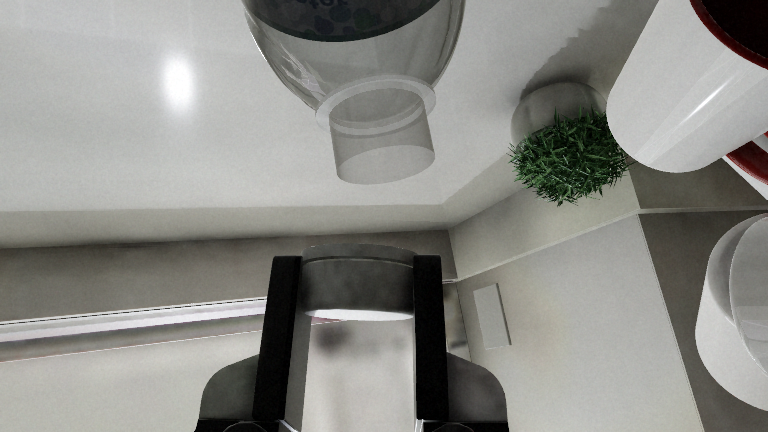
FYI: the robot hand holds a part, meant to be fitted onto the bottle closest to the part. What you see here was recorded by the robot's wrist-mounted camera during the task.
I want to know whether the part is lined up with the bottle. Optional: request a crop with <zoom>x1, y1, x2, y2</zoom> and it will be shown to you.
<zoom>220, 80, 540, 400</zoom>
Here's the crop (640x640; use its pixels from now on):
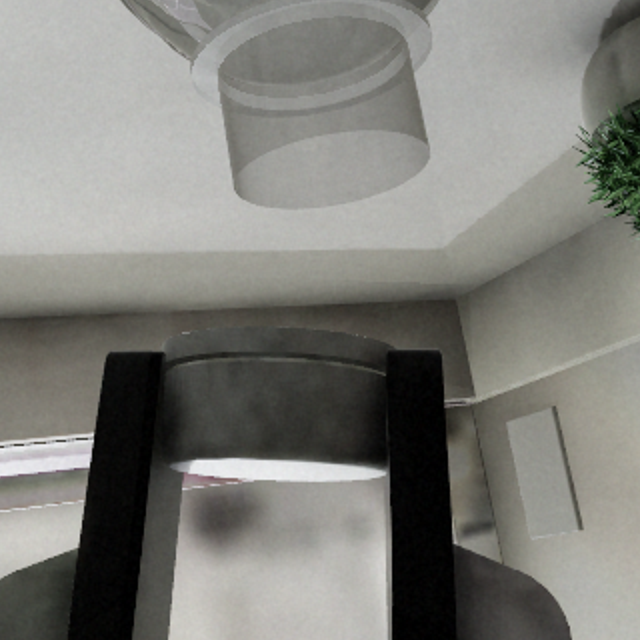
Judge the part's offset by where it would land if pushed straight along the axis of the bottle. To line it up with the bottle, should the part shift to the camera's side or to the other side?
the camera's side
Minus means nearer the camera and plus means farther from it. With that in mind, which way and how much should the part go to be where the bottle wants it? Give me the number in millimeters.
-5 mm
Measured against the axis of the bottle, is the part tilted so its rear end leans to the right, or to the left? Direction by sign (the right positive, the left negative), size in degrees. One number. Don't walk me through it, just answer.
-11.2
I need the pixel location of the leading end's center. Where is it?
(282, 352)
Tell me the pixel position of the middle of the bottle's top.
(313, 67)
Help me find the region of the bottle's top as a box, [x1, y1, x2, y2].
[191, 2, 434, 119]
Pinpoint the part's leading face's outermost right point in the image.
(402, 355)
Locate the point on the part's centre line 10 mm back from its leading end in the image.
(278, 431)
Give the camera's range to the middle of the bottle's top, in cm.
14.2 cm
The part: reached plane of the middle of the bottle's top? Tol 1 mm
no
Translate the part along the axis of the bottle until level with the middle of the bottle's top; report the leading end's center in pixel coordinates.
(242, 97)
